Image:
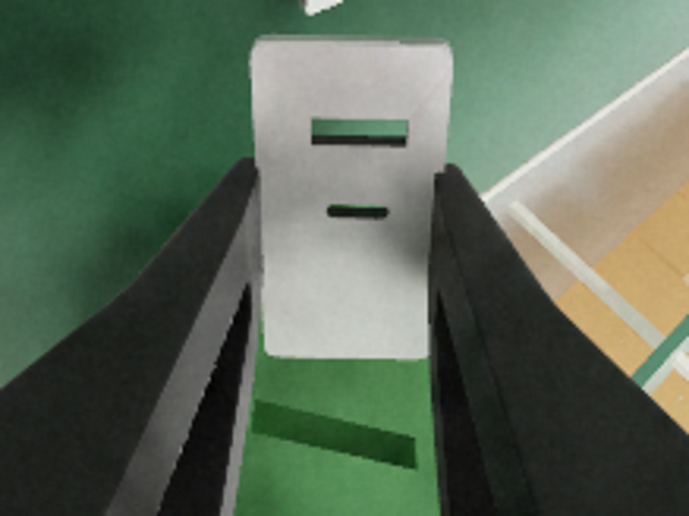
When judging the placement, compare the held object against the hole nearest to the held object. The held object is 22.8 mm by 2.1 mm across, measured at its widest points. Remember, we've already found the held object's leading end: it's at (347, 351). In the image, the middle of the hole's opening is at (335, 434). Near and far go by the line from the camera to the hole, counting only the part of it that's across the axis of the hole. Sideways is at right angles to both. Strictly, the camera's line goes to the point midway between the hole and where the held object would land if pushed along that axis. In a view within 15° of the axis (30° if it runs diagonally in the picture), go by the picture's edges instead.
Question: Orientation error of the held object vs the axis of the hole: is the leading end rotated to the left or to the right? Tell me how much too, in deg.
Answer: right, 18°

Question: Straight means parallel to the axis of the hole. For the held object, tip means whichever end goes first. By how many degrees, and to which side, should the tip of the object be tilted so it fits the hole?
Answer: 18° to the left

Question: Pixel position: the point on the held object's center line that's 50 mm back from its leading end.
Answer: (351, 46)

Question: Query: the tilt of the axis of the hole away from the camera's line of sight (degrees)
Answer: 37°

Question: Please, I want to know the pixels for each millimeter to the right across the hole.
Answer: 6.9

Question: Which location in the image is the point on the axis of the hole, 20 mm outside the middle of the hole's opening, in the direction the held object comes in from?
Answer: (383, 351)

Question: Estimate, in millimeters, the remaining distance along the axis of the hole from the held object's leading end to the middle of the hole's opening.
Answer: 17.9 mm

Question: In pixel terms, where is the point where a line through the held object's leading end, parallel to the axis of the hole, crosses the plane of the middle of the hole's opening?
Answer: (306, 426)

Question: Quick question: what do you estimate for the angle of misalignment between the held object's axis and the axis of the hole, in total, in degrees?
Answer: 19°
